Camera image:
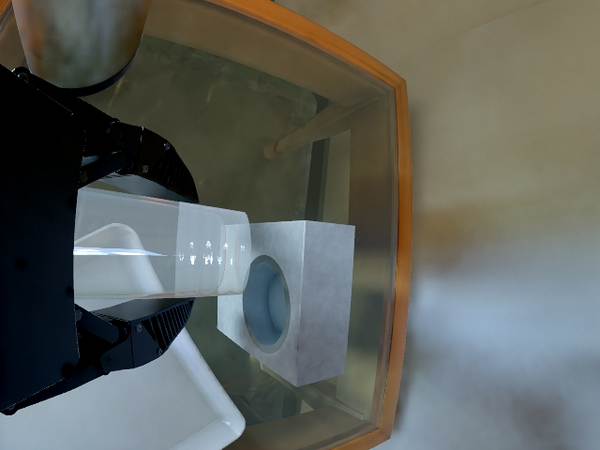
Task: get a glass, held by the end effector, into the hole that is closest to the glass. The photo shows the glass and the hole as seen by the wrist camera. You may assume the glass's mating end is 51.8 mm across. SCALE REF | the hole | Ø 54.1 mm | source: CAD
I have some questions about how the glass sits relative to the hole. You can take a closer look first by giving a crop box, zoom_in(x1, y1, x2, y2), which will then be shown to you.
zoom_in(0, 50, 350, 400)
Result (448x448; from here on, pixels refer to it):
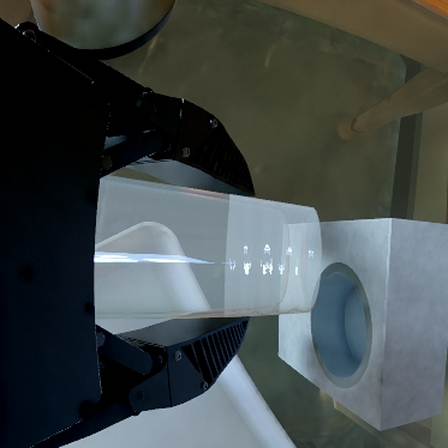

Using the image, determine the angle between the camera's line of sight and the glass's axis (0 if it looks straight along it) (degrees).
77 degrees

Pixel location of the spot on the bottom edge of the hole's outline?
(338, 377)

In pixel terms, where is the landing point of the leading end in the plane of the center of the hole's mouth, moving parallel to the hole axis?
(343, 261)

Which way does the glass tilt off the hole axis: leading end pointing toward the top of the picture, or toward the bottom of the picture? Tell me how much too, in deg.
down, 1 degree

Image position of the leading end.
(310, 260)

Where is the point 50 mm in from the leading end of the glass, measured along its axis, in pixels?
(202, 254)

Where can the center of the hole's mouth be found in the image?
(336, 325)

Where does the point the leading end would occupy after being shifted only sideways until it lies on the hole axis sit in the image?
(304, 327)

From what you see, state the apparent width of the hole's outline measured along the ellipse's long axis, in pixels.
106 px

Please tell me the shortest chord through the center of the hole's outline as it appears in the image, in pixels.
51 px

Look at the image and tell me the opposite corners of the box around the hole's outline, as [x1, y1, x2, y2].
[314, 272, 365, 378]

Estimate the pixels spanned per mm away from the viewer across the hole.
1.0

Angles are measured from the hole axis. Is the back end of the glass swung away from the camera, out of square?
Yes

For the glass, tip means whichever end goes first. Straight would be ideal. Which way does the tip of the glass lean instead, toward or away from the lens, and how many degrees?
Toward the lens, 12°

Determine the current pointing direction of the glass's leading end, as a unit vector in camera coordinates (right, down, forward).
[0.92, 0.07, 0.39]

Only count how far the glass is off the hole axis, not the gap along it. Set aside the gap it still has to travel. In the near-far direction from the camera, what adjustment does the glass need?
Move it farther from the camera.
